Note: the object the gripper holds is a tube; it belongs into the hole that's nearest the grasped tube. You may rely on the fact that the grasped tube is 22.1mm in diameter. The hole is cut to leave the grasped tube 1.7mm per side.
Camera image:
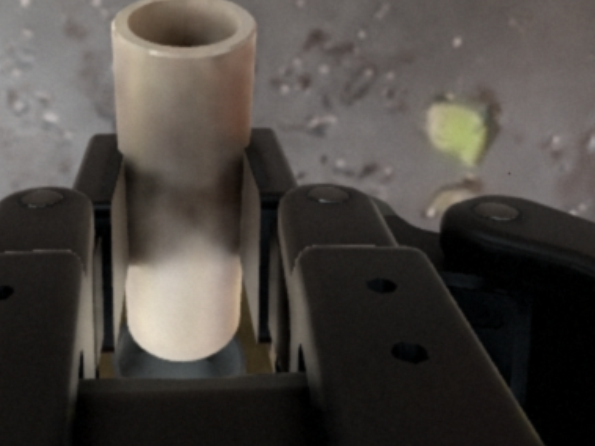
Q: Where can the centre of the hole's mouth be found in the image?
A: (179, 356)
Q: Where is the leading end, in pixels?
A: (183, 315)
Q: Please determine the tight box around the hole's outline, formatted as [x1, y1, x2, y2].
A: [117, 307, 240, 413]
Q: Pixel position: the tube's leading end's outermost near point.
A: (173, 362)
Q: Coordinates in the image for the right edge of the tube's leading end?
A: (239, 321)
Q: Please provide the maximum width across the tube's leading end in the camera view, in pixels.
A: 112 px
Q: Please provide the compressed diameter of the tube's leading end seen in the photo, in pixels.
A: 89 px
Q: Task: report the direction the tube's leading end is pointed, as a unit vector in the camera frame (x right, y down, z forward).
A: [-0.03, 0.87, 0.49]
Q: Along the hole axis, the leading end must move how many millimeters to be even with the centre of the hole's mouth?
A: 12.3 mm
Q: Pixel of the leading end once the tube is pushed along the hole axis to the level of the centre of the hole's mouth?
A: (175, 356)
